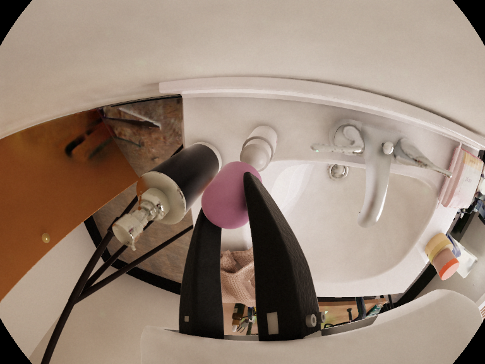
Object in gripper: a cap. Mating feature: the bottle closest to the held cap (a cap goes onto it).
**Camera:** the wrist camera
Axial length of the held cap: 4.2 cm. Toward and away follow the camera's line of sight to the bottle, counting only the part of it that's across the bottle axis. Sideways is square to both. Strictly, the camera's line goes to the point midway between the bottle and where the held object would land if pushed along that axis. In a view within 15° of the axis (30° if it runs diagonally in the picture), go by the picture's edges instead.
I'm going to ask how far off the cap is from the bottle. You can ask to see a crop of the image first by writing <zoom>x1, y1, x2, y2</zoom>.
<zoom>190, 120, 290, 220</zoom>
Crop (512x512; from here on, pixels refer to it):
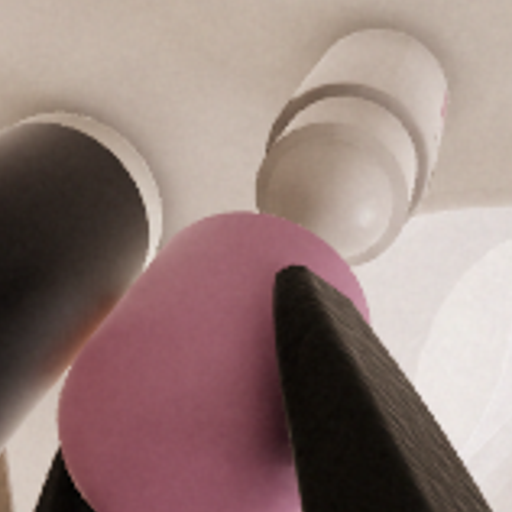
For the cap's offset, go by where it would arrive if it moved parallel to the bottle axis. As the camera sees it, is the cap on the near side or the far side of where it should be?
the far side
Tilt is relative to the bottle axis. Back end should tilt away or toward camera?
toward
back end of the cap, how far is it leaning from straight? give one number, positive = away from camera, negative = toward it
+4.6°
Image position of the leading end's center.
(255, 319)
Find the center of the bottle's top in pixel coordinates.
(321, 216)
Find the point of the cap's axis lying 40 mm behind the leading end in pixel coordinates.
(170, 473)
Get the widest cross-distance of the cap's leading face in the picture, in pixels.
234 px
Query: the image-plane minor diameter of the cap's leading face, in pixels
196 px
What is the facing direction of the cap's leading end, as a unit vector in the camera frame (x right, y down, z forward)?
[0.25, -0.47, 0.84]
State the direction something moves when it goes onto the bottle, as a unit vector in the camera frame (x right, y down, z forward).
[0.20, -0.42, 0.88]
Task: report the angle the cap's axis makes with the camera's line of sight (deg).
32.9 degrees
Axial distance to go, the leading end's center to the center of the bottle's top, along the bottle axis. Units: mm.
34.0 mm
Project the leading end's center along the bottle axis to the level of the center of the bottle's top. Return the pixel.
(295, 242)
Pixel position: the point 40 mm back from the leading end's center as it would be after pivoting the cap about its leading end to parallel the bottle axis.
(184, 458)
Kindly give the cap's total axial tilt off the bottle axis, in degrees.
4.8 degrees
